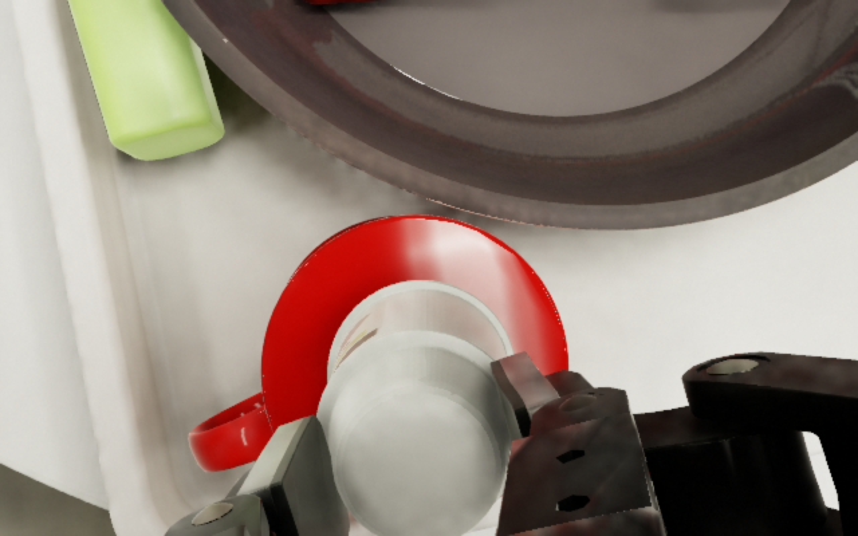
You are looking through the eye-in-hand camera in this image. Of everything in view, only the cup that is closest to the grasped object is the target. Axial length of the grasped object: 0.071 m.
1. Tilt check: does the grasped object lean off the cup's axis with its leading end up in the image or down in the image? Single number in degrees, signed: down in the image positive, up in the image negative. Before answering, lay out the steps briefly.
Leading end at (421, 372)
50 mm back along its center line: (419, 431)
If it were straight, that would be at (445, 404)
The difference has a component of 27.4 px down in the image
At about 5.4 px/mm, that's 27.4 / 5.4 = 5.1 mm
Its tail end leans asin(5.1 / 50) = 6° that way, so its leading end points up in the image
Final answer: -6
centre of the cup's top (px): (418, 369)
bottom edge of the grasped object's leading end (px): (422, 463)
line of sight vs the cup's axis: 8°
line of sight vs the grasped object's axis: 13°
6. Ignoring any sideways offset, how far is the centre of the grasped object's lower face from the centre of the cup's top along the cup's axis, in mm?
Unclear from nearly end-on: roughly 0 to 14 mm. A side view would settle it.
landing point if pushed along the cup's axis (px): (418, 368)
